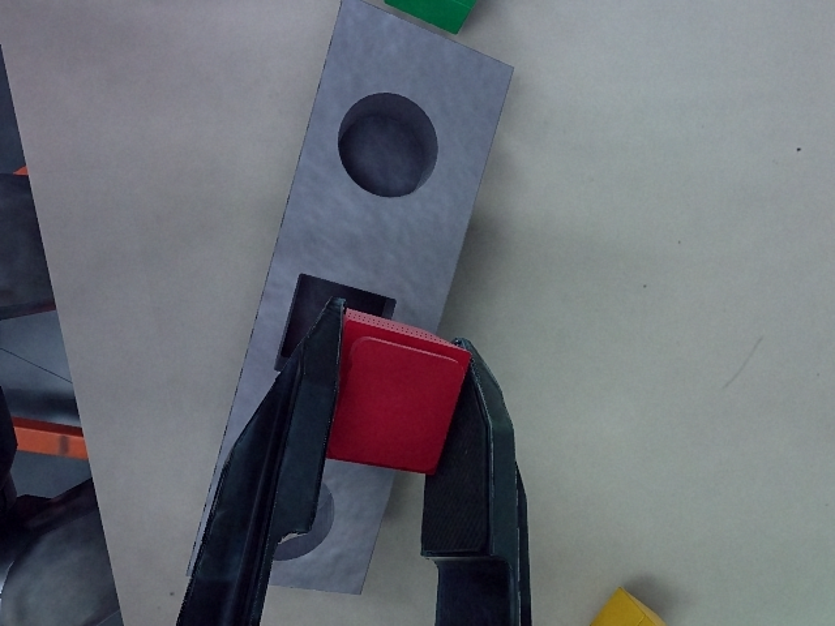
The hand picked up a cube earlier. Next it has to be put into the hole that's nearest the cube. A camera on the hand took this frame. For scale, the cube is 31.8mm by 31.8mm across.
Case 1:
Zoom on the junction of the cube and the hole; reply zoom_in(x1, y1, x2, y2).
zoom_in(230, 220, 520, 510)
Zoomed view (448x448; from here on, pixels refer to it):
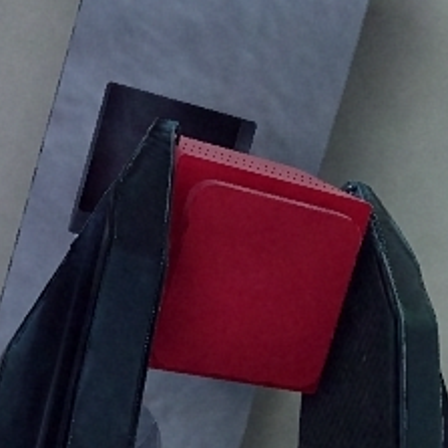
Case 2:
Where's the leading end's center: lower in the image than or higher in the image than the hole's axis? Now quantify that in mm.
8.2 mm lower
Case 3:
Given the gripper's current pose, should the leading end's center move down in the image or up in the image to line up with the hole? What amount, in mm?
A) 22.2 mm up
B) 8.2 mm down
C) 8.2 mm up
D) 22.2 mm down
C
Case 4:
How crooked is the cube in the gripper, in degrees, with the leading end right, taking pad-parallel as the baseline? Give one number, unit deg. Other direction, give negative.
+1
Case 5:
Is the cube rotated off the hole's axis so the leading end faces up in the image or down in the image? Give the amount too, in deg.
1° up
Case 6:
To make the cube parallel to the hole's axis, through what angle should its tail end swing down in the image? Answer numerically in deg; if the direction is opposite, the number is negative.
-1
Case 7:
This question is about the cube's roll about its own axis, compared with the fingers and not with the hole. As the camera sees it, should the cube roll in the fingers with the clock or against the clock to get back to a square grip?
with the clock
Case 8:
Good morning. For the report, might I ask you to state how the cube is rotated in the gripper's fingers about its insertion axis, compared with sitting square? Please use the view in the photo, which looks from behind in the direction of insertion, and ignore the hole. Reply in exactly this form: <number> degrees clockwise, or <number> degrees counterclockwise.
2 degrees counterclockwise
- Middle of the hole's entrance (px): (164, 176)
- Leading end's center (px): (206, 223)
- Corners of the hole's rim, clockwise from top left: (107, 80), (257, 122), (217, 265), (66, 231)
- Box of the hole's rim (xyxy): [66, 80, 257, 265]
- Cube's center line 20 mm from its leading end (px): (227, 249)
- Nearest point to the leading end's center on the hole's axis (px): (165, 185)
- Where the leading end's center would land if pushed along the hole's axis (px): (201, 211)
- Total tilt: 6°
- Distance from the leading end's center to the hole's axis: 11.4 mm
